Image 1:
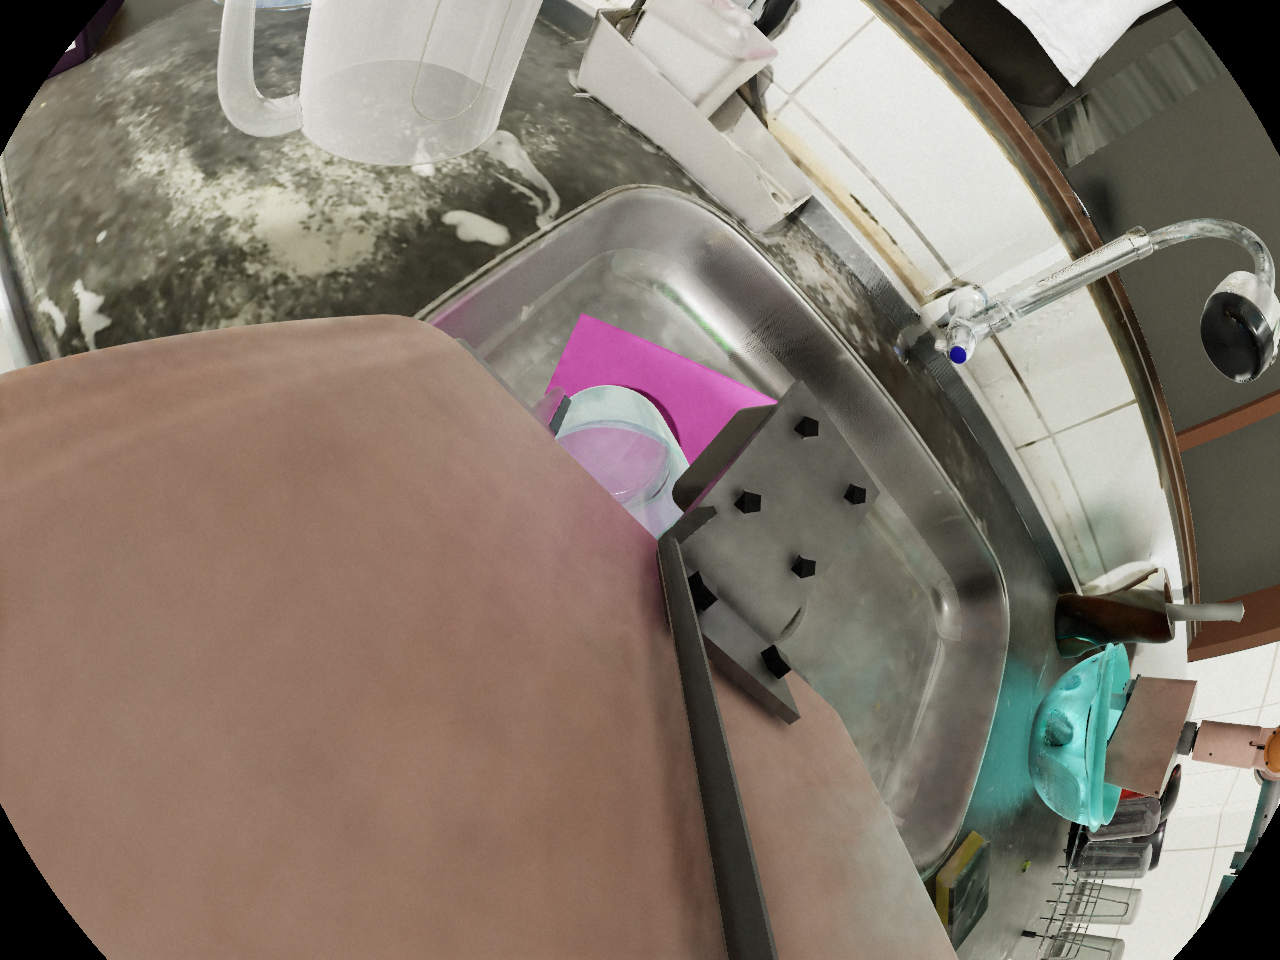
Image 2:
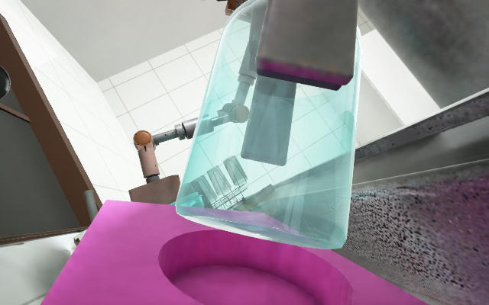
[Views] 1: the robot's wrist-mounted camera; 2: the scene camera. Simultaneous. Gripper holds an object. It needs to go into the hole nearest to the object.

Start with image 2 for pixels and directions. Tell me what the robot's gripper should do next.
Swing the object's tail end 20° towards the camera, pivoting on its leading end. Shift the object 3.1 mm away from the camera. Then guide it straight in.
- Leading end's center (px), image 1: x=607, y=443
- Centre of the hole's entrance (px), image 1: x=614, y=450
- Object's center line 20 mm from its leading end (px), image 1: x=607, y=460
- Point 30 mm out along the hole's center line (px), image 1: x=598, y=454
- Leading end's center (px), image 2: x=255, y=233
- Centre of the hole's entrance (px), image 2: x=254, y=260
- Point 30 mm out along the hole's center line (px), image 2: x=270, y=167
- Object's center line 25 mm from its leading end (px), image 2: x=268, y=158
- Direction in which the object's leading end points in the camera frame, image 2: [-0.20, 0.91, -0.37]
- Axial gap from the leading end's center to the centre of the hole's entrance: 9.2 mm
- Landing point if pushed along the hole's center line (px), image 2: x=250, y=263
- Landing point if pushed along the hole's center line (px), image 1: x=612, y=443
